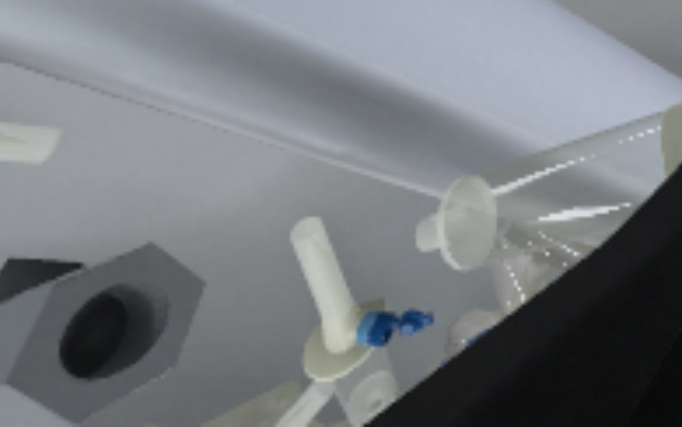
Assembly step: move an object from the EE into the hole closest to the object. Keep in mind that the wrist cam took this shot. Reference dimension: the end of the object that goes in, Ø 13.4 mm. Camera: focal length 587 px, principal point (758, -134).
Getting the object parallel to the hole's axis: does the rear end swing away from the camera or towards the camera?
towards
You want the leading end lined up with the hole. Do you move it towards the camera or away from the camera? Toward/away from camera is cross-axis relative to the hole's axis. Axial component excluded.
towards
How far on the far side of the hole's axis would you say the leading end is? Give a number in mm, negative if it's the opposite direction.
6.4
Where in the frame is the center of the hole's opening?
(117, 327)
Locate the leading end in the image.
(426, 234)
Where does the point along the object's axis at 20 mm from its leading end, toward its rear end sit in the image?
(541, 199)
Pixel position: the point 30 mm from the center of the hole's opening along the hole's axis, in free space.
(210, 299)
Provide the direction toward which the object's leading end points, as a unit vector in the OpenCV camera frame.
[-0.94, 0.32, 0.08]
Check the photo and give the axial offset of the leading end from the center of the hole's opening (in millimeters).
75.4
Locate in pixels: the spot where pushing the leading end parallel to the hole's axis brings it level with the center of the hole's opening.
(162, 312)
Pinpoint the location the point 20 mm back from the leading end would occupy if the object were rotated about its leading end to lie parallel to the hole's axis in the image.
(519, 206)
